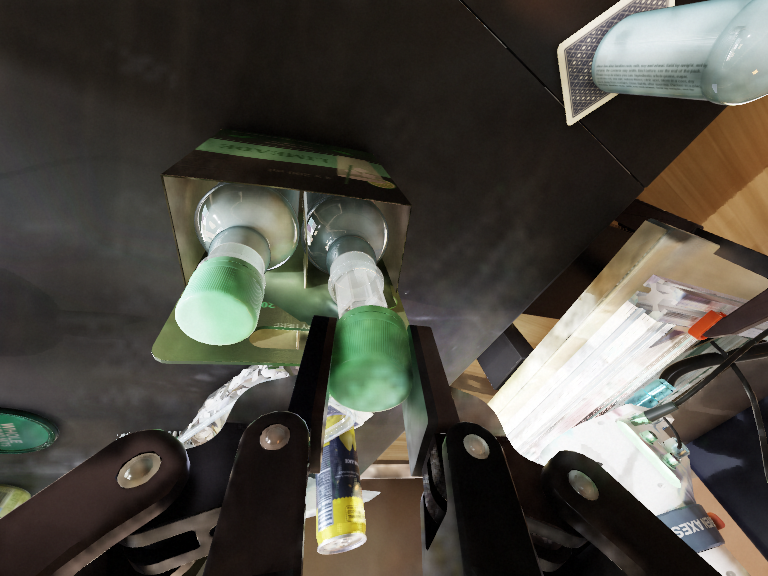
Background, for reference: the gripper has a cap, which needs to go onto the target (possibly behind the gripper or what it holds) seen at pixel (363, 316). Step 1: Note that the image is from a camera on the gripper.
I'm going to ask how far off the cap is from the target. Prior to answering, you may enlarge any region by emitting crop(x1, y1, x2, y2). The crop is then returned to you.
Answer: crop(300, 230, 480, 410)
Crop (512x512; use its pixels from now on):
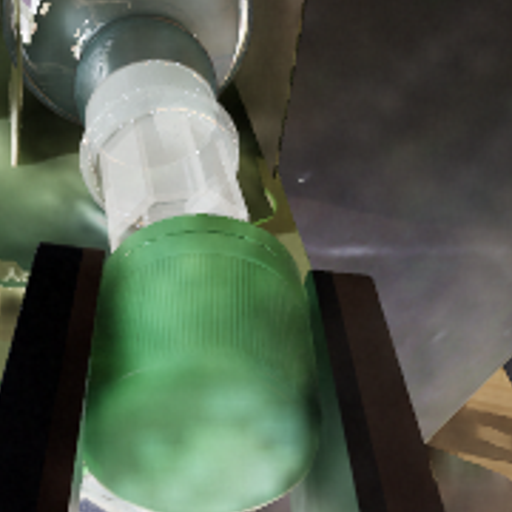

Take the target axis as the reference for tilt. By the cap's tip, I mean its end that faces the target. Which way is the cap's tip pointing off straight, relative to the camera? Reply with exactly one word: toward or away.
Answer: away

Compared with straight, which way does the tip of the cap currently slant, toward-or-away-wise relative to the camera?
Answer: Away from the camera

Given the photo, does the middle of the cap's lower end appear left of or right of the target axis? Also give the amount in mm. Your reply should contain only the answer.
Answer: right, 1 mm

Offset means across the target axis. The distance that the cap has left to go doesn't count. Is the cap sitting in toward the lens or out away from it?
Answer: in

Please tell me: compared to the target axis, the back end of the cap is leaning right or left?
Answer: left

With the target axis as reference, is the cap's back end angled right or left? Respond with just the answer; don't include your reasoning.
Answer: left

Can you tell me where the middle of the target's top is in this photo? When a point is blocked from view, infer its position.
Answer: [180, 245]

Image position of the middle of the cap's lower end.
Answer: [201, 294]

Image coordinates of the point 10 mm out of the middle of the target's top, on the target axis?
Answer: [192, 297]

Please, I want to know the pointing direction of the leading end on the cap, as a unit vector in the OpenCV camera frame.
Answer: [-0.03, -0.54, 0.84]

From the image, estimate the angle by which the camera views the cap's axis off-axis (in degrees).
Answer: 41.9°

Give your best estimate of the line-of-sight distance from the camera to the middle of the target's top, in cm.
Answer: 11.5 cm

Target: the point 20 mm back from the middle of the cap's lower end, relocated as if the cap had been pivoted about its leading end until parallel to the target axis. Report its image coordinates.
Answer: [234, 433]

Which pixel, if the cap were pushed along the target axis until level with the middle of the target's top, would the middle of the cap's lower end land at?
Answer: [183, 218]
